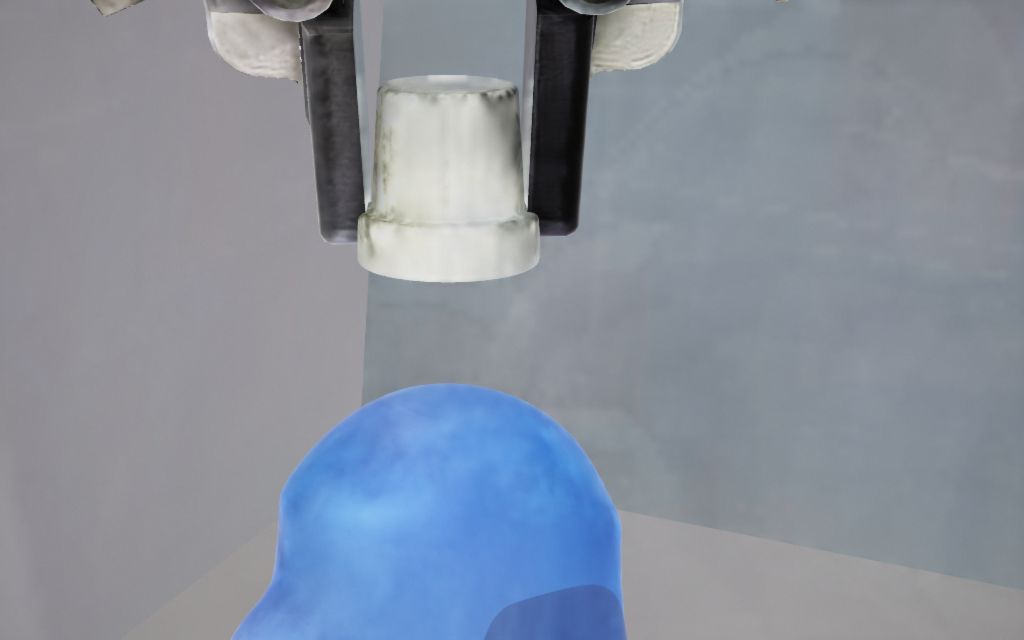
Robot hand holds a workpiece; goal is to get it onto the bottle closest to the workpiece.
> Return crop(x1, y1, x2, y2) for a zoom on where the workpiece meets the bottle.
crop(230, 0, 820, 590)
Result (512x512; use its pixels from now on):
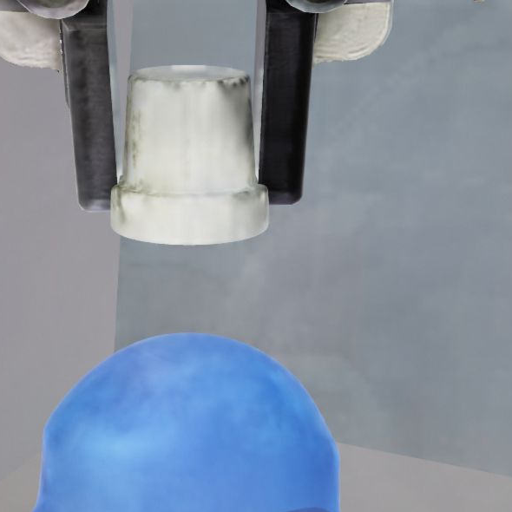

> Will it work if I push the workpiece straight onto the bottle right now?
Not yet. Swing the workpiece's back end 3° right, pivoting on its leading end. Shift the workpiece 7 mm away from the camera. Then push it straight on.
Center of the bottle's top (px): (187, 340)
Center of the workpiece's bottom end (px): (189, 226)
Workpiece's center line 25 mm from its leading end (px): (189, 72)
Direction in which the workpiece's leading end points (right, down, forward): [-0.01, 0.96, 0.26]
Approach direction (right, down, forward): [-0.07, 0.96, 0.28]
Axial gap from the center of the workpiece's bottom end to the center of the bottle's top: 22 mm
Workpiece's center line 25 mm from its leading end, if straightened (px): (198, 73)
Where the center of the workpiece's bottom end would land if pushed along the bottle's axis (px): (182, 354)
